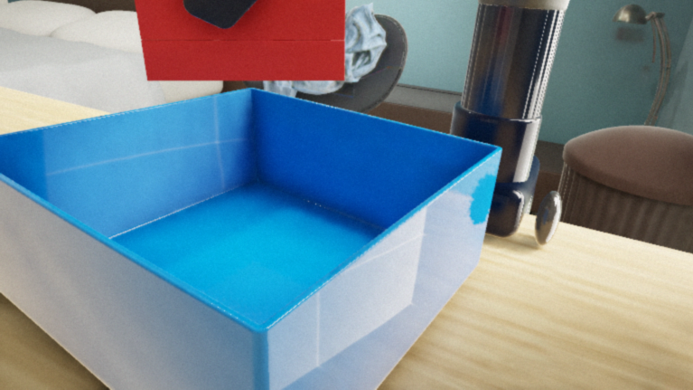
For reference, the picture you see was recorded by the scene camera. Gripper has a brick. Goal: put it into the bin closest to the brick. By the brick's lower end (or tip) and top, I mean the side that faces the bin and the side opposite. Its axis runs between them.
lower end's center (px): (250, 74)
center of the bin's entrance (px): (253, 146)
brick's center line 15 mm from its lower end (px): (246, 13)
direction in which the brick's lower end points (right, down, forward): [-0.01, 0.91, 0.42]
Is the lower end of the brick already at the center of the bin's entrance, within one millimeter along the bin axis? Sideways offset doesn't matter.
no
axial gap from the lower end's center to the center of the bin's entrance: 19.7 mm
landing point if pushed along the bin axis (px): (251, 147)
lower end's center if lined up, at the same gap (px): (252, 74)
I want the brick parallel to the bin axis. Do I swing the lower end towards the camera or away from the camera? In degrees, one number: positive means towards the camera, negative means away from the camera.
0
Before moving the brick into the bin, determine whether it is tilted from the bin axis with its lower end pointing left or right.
right
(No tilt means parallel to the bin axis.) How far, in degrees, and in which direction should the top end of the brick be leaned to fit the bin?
3° to the right
